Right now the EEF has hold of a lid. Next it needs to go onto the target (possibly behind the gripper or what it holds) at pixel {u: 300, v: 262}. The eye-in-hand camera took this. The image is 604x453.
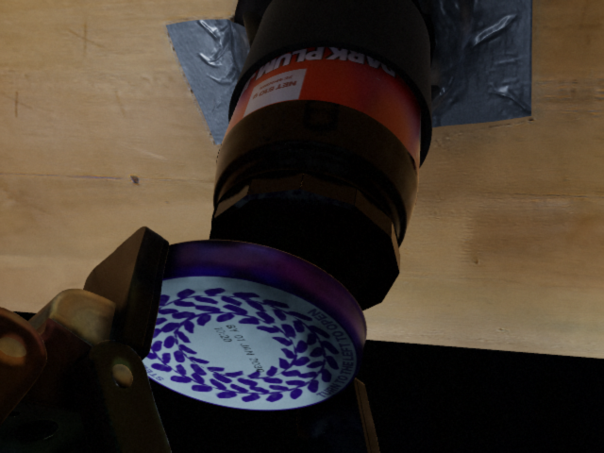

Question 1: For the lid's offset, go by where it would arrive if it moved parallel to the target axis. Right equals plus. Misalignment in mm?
-12.7 mm

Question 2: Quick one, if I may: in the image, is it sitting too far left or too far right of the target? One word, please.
left

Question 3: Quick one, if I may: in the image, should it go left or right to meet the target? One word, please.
right

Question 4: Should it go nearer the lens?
No

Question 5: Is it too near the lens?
Yes

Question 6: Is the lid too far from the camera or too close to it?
Too close to the camera, by 6.0 mm.

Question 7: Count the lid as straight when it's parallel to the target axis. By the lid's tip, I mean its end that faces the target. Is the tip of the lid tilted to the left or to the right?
The tip is tilted to the left.

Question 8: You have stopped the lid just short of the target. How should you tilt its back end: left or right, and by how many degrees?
Left, 2°
